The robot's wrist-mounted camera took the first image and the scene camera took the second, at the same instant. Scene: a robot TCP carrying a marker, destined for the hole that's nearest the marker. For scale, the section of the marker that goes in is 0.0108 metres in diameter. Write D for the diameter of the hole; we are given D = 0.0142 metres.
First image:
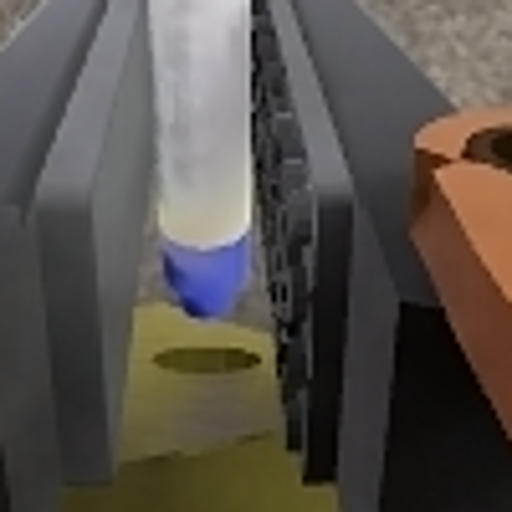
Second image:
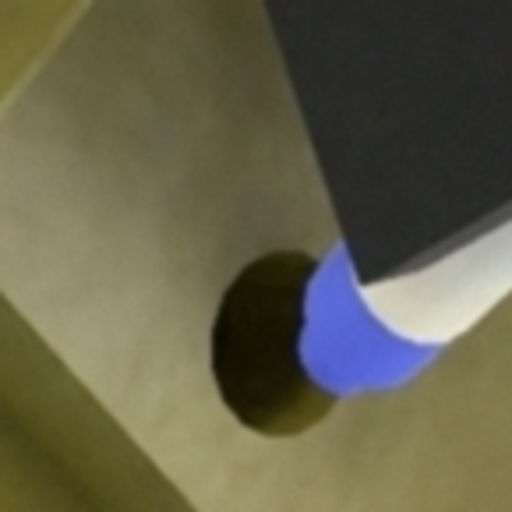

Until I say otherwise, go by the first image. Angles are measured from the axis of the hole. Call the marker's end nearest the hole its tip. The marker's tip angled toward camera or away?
away

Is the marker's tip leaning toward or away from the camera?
It's leaning away from the camera.
